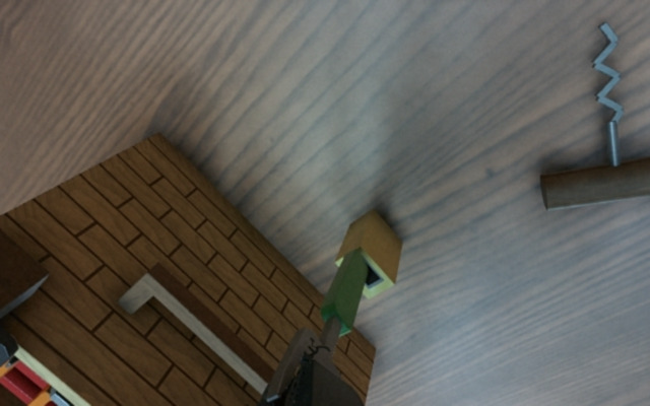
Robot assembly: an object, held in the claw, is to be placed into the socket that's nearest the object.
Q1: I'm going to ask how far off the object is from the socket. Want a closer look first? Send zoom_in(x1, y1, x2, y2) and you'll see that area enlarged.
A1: zoom_in(280, 200, 430, 350)
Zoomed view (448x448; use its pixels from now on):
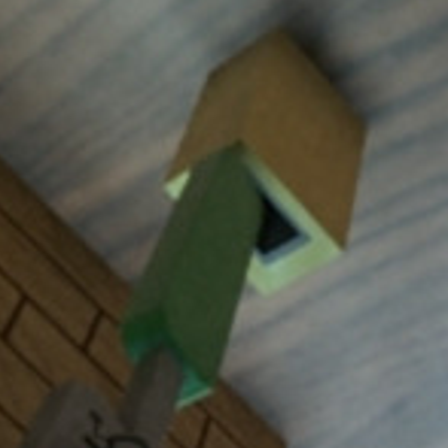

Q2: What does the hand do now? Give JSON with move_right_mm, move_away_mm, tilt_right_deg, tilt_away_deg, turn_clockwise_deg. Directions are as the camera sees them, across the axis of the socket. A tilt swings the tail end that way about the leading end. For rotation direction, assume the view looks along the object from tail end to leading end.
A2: {"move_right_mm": 5.1, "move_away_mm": 8.8, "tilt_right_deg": 0, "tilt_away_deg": 14, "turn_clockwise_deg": -8}
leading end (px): [231, 181]
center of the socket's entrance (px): [254, 215]
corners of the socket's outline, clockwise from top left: [208, 196], [245, 173], [301, 235], [263, 256]
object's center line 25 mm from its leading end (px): [209, 242]
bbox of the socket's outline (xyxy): [208, 173, 301, 256]
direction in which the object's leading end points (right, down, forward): [0.19, -0.21, 0.96]
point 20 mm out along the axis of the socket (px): [232, 291]
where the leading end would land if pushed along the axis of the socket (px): [237, 162]
